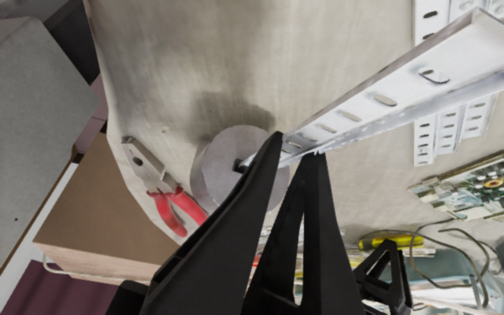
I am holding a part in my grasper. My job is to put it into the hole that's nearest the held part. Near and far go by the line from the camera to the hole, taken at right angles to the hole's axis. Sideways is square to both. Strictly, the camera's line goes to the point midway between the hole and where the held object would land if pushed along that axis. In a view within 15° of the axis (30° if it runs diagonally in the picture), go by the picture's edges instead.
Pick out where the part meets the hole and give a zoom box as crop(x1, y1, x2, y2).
crop(190, 120, 290, 220)
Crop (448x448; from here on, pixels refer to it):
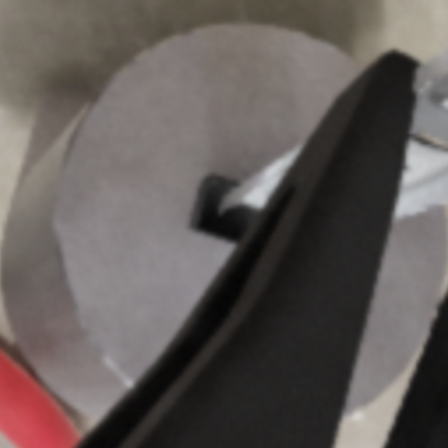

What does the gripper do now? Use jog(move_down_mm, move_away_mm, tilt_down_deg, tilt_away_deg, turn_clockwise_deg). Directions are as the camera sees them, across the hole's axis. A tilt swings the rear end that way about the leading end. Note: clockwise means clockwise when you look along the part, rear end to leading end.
jog(0.1, -0.2, 1, 6, -4)

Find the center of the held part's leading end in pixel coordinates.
(267, 221)

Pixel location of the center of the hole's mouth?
(265, 223)

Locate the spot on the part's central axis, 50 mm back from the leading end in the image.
(372, 170)

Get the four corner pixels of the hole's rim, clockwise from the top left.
(211, 177), (330, 219), (318, 269), (197, 228)

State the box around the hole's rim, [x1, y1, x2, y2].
[197, 177, 330, 269]

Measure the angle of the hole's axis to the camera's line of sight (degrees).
22 degrees

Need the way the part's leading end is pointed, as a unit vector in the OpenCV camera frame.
[-0.26, 0.16, 0.95]

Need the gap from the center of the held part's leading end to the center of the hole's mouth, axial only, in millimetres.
0.9 mm

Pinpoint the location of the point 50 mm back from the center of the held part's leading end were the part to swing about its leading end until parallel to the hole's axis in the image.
(413, 157)

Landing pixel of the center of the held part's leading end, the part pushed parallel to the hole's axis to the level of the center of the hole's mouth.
(265, 222)
